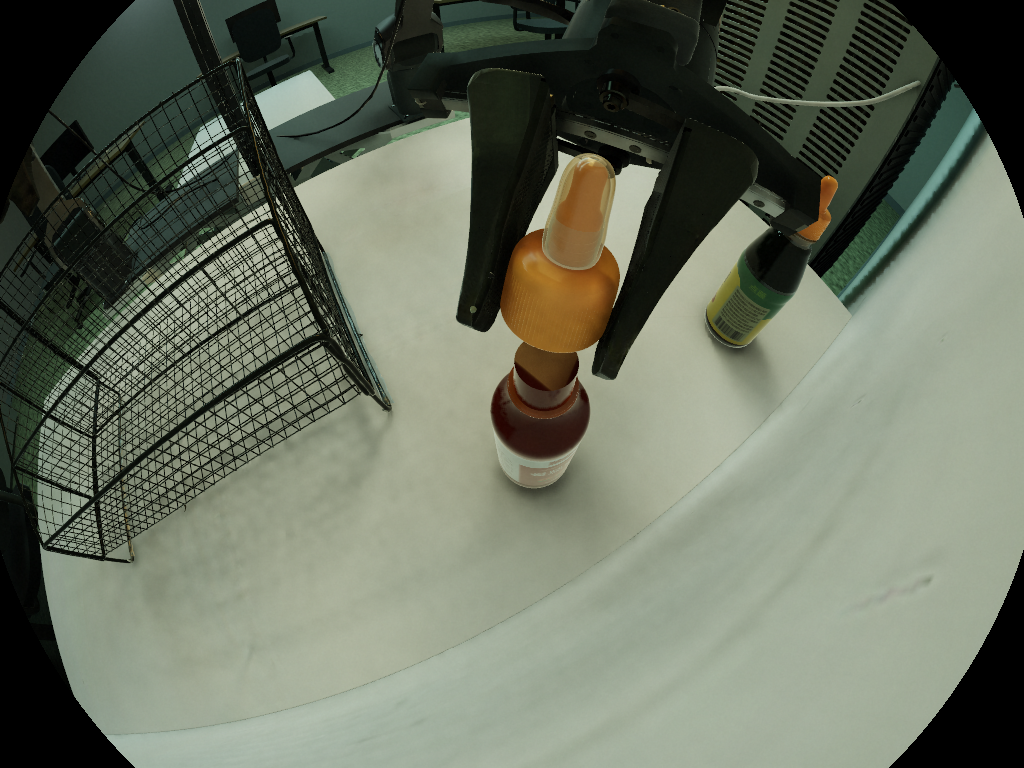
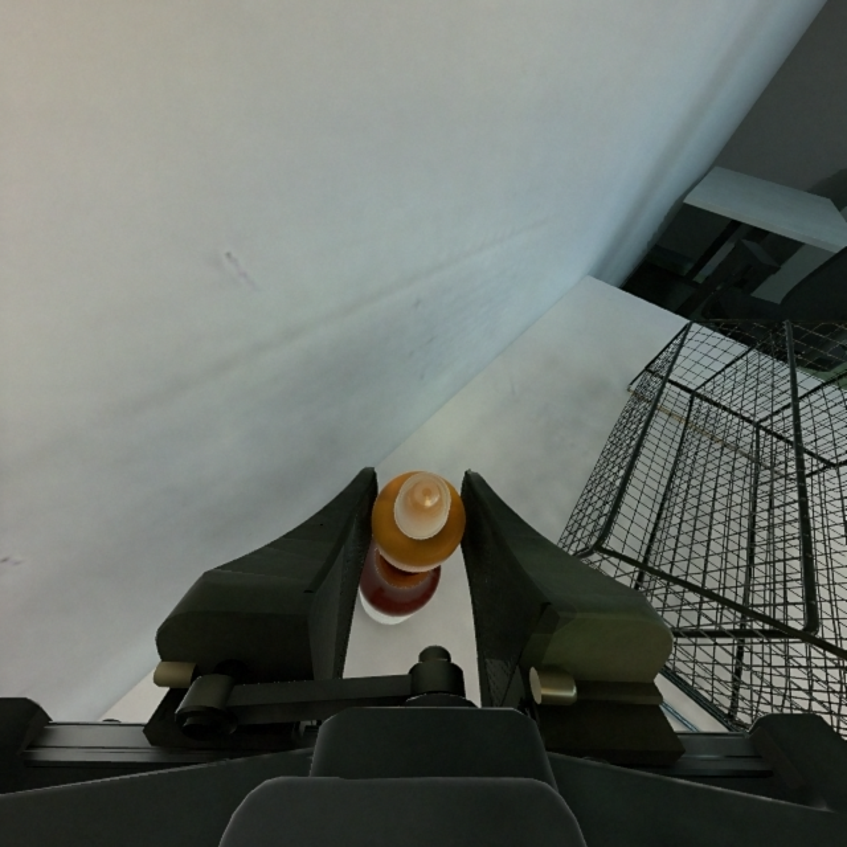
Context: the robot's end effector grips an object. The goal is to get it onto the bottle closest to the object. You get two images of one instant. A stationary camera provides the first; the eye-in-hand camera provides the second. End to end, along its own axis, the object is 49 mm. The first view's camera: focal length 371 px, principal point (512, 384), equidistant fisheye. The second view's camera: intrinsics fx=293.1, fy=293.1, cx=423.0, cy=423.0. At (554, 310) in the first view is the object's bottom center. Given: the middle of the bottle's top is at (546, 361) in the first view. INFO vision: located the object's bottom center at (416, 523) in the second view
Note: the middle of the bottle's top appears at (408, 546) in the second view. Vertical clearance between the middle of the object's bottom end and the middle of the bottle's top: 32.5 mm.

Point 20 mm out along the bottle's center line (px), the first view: (551, 332)
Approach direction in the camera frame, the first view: [0.01, 0.42, 0.91]
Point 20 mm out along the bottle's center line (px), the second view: (412, 533)
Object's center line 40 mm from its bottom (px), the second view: (422, 494)
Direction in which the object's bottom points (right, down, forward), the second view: [-0.06, 0.48, 0.87]
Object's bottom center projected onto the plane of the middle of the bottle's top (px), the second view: (408, 546)
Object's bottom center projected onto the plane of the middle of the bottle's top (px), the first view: (546, 361)

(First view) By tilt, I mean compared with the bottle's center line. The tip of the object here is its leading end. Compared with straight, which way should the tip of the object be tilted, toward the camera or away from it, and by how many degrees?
Away from the camera, 7.3°

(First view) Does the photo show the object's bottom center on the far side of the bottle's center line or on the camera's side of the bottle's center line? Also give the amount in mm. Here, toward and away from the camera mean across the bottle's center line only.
0 mm

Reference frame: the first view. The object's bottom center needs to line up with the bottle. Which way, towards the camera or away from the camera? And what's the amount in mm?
0 mm

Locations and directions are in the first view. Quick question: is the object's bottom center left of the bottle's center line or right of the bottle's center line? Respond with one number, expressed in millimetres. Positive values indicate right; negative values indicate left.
0

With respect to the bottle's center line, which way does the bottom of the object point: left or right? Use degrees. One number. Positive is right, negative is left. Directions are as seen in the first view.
-5.6

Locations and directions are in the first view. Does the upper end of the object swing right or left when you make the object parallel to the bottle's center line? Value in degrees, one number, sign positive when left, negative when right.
5.6
